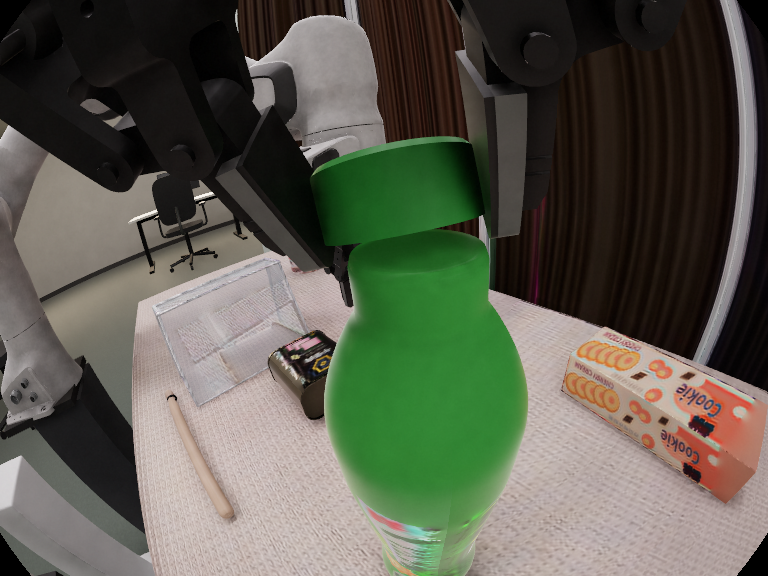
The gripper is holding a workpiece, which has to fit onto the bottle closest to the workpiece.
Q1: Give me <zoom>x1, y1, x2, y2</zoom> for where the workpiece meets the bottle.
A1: <zoom>230, 40, 530, 340</zoom>
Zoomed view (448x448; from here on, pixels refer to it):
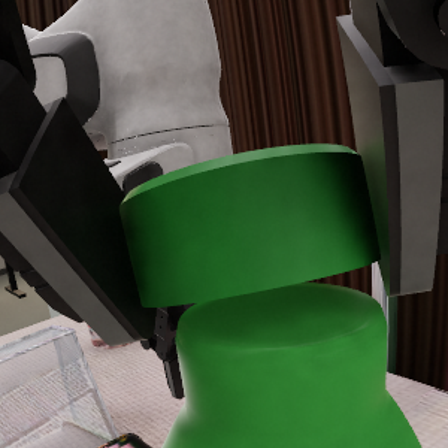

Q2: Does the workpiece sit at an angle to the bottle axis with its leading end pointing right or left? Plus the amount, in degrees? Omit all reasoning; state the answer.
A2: right, 7°

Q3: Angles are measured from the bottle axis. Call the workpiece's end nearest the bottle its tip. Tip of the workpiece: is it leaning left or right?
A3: Right.
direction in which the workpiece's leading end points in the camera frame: [0.21, 0.94, 0.26]

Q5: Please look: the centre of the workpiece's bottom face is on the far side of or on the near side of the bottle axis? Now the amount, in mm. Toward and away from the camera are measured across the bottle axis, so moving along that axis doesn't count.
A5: far side, 4.7 mm

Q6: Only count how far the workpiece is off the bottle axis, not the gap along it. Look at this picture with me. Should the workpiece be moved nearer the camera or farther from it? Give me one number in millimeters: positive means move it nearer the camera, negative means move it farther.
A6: +4.7 mm
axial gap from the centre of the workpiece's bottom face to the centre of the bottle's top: 4.5 mm
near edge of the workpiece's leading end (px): [256, 292]

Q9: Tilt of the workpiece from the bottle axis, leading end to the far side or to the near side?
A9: near side

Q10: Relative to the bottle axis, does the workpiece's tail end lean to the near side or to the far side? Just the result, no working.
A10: far side
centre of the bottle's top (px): [279, 310]
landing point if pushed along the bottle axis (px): [263, 302]
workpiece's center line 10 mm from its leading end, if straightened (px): [255, 217]
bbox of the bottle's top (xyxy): [176, 281, 384, 353]
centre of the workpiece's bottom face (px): [260, 277]
